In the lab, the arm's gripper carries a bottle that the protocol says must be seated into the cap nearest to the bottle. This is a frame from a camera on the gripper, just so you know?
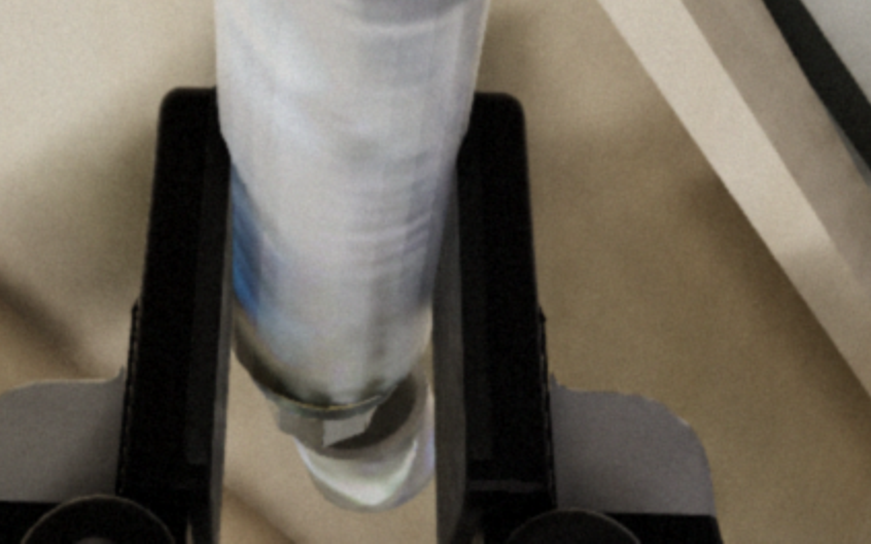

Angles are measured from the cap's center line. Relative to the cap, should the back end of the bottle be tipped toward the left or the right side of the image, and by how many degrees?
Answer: Toward the left side, 12.3 degrees

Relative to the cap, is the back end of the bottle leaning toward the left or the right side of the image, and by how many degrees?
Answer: Toward the right side, 12.3 degrees

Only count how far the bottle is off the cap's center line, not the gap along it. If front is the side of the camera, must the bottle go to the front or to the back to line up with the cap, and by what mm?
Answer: To the back, 4.1 mm.

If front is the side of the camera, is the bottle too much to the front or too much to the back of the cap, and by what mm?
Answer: Too much to the front, 4.1 mm.

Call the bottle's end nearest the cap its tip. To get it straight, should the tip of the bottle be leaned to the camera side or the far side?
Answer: Lean it 8.8° to the camera side.

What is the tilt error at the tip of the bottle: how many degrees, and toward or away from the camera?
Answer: 8.8° away from the camera

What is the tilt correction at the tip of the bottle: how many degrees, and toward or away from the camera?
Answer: 8.8° toward the camera

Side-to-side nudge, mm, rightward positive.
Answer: 3.5 mm

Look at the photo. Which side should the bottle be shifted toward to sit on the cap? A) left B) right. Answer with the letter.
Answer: B

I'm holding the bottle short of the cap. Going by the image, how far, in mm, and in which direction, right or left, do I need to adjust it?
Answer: 3.5 mm, right
